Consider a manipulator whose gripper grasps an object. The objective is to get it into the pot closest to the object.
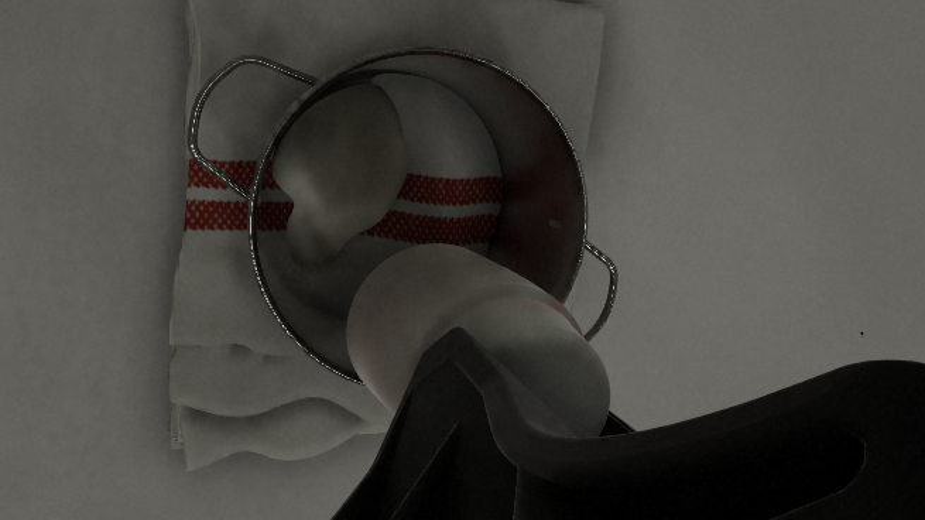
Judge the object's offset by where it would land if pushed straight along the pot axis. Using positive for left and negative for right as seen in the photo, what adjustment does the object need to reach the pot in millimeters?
-1.8 mm

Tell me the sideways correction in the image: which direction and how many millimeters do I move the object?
Right, 1.8 mm

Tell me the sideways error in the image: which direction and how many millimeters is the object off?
Left, 1.8 mm

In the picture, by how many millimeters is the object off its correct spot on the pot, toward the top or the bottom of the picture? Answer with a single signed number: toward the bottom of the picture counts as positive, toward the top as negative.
+25.6 mm
